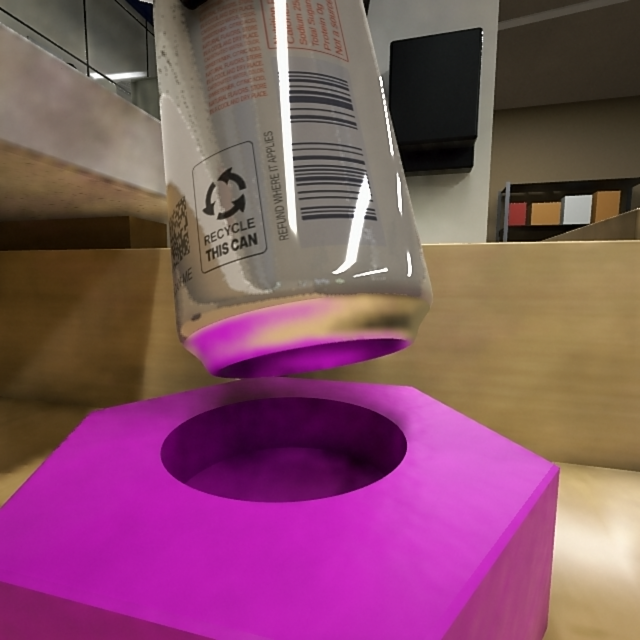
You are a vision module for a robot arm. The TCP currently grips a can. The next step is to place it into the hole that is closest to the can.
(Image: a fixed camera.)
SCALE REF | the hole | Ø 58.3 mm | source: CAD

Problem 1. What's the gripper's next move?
Swing the can's top 9° right and 20° to the near side, pivoting on its lower end. Move the can 6 mm left and 6 mm to the far side. Then guide it straight in.
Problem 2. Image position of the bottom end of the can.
(314, 361)
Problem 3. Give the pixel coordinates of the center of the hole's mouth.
(287, 433)
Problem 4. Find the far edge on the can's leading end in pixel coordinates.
(315, 371)
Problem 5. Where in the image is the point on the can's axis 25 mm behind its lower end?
(298, 260)
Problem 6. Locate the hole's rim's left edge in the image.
(168, 435)
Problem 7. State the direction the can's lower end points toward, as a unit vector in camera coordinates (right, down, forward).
[0.16, 0.96, -0.23]
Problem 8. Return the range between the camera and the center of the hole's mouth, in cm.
9.8 cm
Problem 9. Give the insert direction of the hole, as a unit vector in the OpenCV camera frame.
[-0.01, 0.99, 0.11]
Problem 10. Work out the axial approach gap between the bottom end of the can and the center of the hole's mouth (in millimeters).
20
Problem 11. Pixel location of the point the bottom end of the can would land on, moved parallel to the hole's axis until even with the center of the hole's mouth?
(313, 443)
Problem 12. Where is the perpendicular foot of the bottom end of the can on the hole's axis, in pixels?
(287, 356)
